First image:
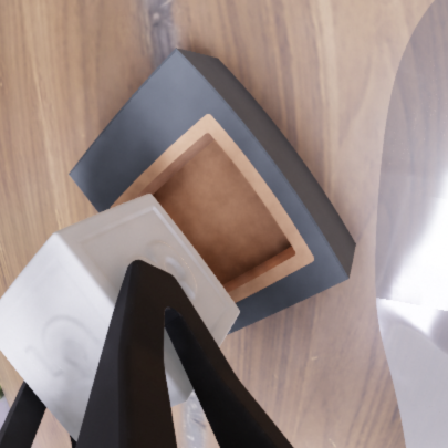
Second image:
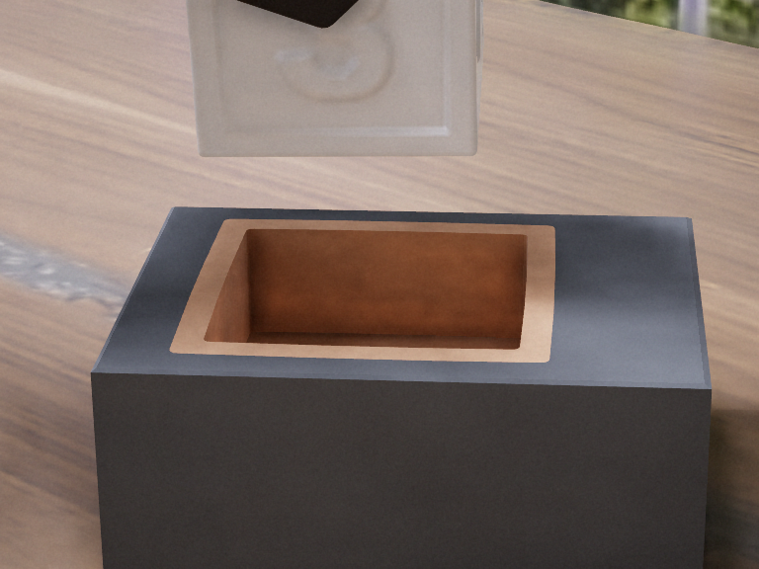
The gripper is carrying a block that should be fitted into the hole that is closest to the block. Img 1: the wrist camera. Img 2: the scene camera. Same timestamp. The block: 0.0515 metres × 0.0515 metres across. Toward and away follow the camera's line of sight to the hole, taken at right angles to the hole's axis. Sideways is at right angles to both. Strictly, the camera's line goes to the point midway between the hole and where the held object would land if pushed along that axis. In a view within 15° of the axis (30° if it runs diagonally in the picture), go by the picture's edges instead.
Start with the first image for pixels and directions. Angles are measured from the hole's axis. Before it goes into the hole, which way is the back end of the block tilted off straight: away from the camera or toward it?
The back end is tilted 6° toward the camera.

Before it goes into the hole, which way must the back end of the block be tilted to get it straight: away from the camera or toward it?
The back end must be tilted 6° away from the camera.

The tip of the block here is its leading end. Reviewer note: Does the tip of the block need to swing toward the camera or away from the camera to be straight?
The tip needs to swing 6° toward the camera.

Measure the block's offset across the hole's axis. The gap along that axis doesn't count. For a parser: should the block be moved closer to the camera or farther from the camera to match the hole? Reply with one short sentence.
It should be moved closer to the camera.

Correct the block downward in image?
No
